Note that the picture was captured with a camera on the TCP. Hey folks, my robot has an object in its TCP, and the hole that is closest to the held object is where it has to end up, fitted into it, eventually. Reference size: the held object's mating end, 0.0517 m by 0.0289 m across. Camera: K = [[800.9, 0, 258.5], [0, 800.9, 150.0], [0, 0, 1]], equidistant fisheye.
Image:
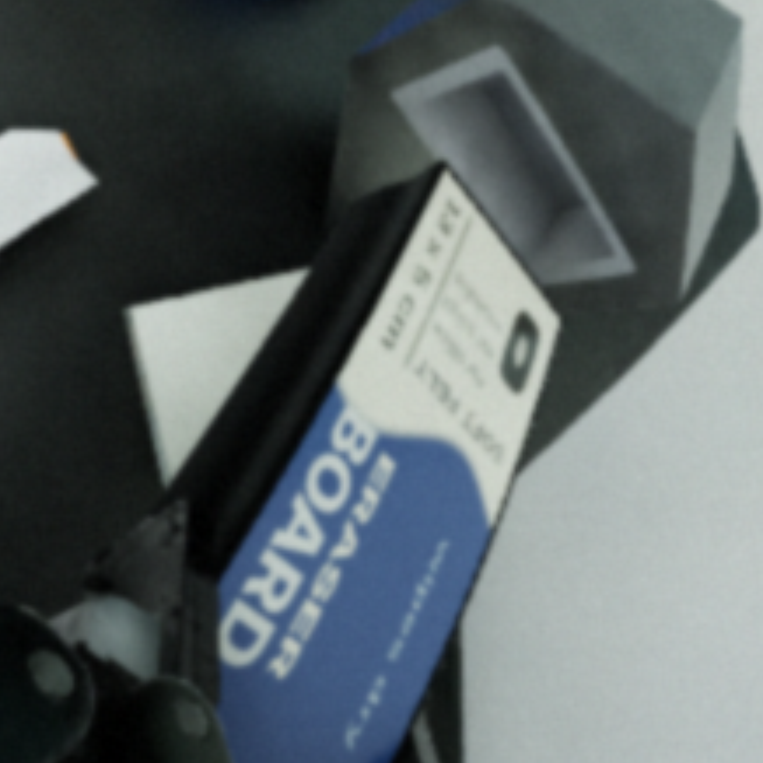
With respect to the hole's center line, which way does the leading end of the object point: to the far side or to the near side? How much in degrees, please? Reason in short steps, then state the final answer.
If it were straight, the object would be seen about 55° from end-on
It's seen about 46° from end-on
Its rear end leans 55 - 46 = 9° to the near side, so its leading end points to the far side
Answer: Far side, 9°
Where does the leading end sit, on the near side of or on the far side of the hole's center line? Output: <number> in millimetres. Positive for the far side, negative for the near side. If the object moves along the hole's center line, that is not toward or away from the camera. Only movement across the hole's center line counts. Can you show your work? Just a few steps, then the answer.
Leading end at (461, 259), hole at (513, 180)
Gap along the axis ≈ 23.6 mm
Pushed straight in, it lands at (507, 197)
Its miss has a component of 17.1 px to the far side
Scale that way ≈ 2.68 px/mm
Offset = 17.1 / 2.68 = 6.4 mm
Answer: 6.4
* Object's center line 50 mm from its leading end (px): (384, 429)
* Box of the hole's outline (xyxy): [408, 68, 618, 272]
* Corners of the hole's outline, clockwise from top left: (408, 106), (502, 68), (618, 257), (520, 272)
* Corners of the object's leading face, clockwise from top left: (351, 197), (445, 154), (567, 318), (472, 344)
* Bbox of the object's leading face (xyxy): [351, 154, 567, 344]
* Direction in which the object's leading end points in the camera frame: [0.45, -0.57, 0.69]
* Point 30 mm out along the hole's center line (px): (453, 261)
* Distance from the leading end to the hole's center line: 6.5 mm
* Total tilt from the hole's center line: 14°
